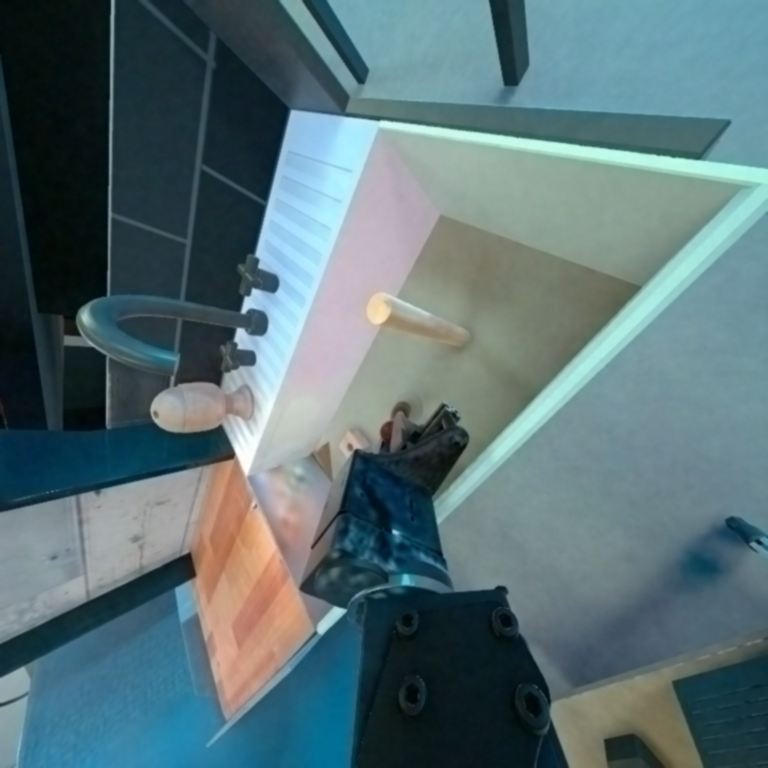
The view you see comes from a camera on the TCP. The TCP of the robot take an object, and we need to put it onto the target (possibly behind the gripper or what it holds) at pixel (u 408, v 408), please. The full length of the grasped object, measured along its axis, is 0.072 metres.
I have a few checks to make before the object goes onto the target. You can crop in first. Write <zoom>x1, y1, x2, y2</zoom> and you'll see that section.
<zoom>350, 360, 450, 460</zoom>
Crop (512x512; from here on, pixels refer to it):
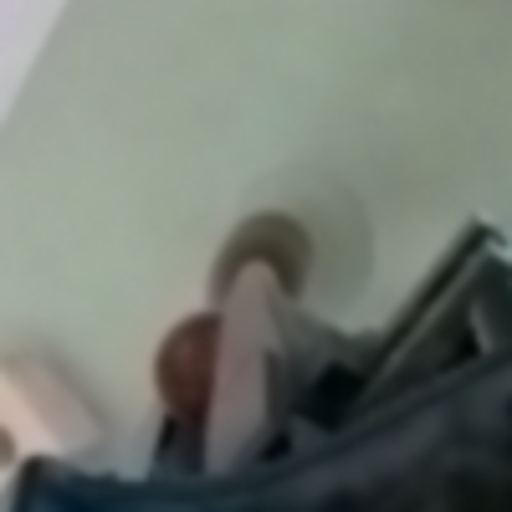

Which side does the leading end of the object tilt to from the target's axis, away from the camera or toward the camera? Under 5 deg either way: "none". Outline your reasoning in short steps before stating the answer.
Leading end at (273, 249)
50 mm back along its center line: (228, 339)
If it were straight, that would be at (111, 287)
The difference has a component of 84.2 px toward the camera
At about 4.85 px/mm, that's 84.2 / 4.85 = 17.4 mm
Its rear end leans asin(17.4 / 50) = 20° that way, so its leading end points away from the camera
Answer: Away

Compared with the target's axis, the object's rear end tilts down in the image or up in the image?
Down
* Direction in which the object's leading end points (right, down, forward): [0.23, -0.18, 0.96]
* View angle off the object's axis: 18 deg
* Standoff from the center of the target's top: 8.0 mm
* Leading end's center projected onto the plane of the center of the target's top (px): (294, 245)
